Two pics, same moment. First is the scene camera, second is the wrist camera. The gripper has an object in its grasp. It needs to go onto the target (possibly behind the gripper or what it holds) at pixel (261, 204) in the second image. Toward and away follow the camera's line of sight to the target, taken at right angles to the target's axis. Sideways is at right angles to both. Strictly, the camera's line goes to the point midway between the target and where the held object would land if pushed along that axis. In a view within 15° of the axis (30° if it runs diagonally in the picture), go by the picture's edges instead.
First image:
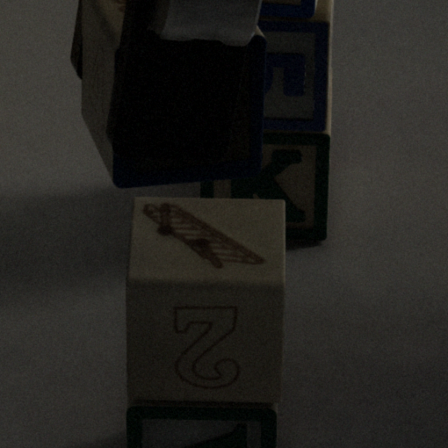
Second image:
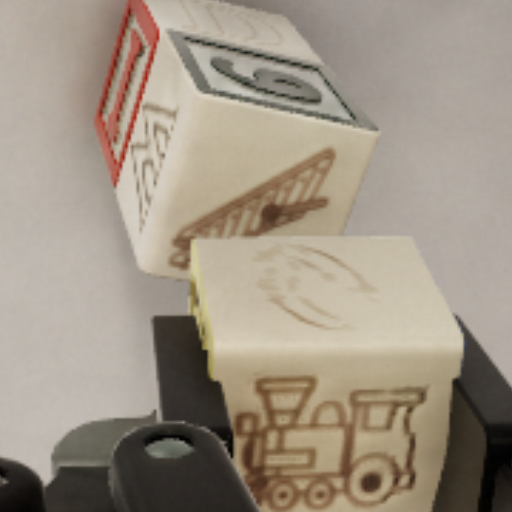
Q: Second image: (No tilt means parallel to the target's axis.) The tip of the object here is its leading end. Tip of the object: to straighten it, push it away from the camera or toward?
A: Toward
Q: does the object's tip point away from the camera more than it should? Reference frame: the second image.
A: yes
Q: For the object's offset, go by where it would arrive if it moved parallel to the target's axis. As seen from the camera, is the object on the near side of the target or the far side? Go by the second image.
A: far
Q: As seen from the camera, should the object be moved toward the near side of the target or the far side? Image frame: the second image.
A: near
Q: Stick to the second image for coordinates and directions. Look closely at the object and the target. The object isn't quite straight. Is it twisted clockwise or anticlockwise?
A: anticlockwise
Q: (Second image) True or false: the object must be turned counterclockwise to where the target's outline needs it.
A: False
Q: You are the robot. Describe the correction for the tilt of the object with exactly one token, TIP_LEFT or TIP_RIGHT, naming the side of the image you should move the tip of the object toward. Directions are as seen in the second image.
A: TIP_LEFT
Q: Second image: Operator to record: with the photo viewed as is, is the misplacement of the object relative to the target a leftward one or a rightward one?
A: Leftward
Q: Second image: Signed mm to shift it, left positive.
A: -3.4 mm
